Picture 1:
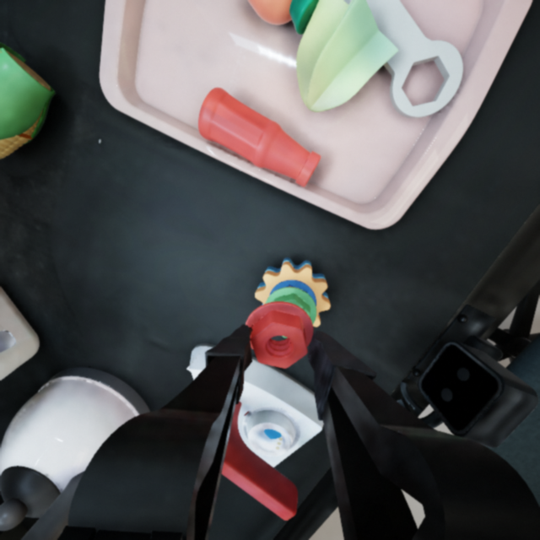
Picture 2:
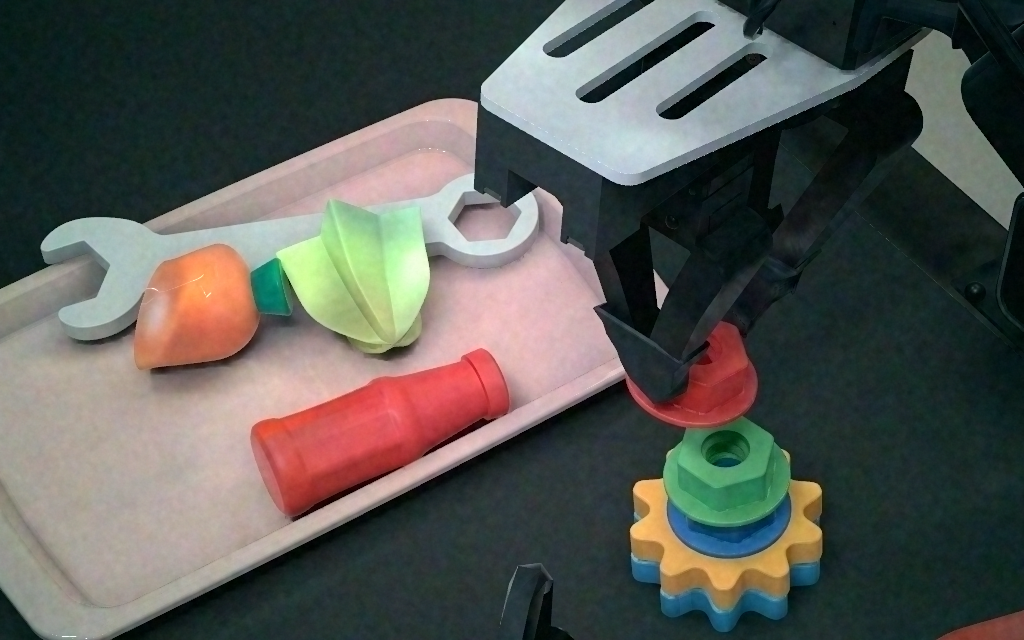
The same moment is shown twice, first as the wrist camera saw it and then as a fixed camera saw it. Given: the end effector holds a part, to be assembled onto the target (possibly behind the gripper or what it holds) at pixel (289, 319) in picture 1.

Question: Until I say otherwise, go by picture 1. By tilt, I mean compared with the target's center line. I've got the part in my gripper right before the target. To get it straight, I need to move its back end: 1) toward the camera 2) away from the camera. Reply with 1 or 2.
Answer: 1

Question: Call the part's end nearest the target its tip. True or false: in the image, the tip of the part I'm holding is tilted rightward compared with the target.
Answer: False

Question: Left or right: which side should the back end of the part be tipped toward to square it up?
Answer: Left

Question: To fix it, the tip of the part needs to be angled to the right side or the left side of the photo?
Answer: It needs to be angled to the right side.

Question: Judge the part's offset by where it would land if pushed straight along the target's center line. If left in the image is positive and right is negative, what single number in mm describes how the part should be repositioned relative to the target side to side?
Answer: -5.0 mm

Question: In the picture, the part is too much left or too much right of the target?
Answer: Too much left

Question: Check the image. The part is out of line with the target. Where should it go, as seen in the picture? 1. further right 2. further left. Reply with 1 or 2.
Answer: 1

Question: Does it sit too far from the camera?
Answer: No.

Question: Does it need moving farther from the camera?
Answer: Yes.
